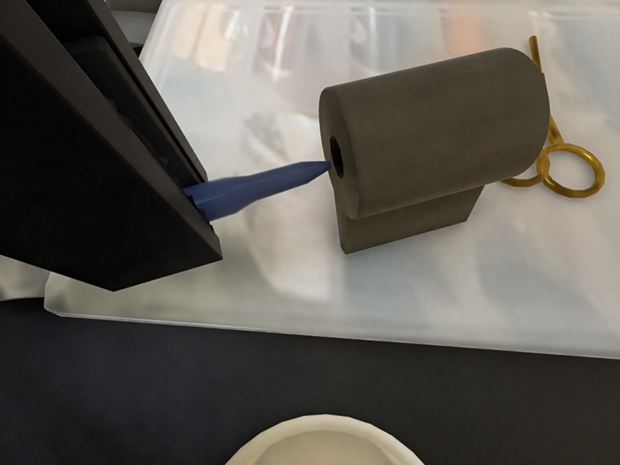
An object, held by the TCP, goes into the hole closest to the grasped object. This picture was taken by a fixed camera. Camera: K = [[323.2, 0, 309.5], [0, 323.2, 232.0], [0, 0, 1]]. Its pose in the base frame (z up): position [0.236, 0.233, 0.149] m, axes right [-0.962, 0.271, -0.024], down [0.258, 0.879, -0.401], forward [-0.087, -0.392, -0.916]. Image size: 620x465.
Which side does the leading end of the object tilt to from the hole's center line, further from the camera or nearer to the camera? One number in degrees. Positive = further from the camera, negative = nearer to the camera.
-3
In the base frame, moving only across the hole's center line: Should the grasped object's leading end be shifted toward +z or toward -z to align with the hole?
-z
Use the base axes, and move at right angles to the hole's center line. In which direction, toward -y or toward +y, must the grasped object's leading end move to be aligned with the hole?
-y
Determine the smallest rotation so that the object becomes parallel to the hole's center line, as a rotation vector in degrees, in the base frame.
[0, -4, -1]
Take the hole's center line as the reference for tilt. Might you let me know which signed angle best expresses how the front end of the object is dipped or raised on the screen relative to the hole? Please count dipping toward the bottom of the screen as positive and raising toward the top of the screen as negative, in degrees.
-3°
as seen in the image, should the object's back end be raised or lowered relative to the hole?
it should be raised.
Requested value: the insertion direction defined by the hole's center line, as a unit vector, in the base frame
[-1.00, 0.00, 0.00]
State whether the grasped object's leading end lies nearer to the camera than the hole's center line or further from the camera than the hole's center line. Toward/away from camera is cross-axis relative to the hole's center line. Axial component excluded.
nearer
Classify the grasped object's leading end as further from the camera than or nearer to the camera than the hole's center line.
nearer
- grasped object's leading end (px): [330, 164]
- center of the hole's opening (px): [336, 157]
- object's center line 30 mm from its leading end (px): [219, 198]
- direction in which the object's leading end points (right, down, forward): [0.95, -0.30, 0.03]
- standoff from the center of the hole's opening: 3.2 mm
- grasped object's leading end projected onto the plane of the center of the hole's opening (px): [342, 161]
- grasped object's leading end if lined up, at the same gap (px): [325, 160]
